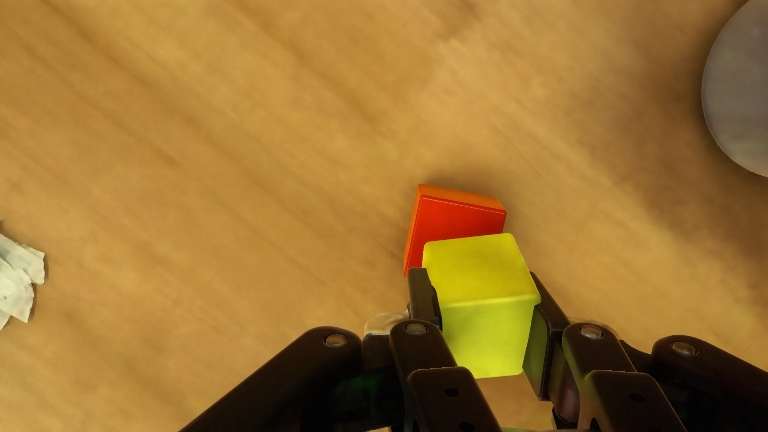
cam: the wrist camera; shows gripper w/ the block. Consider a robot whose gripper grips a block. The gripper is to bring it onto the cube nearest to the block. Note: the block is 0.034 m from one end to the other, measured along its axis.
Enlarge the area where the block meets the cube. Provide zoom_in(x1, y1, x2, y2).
zoom_in(330, 120, 580, 370)
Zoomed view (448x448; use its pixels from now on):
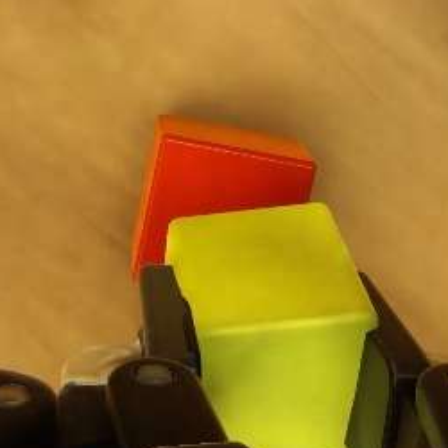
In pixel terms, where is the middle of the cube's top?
(223, 224)
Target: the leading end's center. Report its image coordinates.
(239, 273)
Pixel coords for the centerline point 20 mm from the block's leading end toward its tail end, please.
(256, 341)
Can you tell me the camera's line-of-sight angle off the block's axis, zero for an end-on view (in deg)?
35
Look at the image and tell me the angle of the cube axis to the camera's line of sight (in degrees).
16
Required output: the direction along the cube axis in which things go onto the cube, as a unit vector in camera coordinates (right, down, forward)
[0.04, -0.21, 0.98]
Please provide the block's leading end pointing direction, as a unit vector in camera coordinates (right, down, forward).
[-0.01, -0.47, 0.88]
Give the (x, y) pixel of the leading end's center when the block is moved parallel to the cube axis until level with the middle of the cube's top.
(227, 240)
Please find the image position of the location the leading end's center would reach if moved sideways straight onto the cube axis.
(234, 256)
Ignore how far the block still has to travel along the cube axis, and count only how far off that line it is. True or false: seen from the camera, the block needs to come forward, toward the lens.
True
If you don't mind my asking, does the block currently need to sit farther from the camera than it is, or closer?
closer
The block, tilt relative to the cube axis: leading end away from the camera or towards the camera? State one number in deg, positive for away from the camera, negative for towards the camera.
-16
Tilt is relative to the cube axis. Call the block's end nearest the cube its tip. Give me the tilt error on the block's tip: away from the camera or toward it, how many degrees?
Toward the camera, 16°
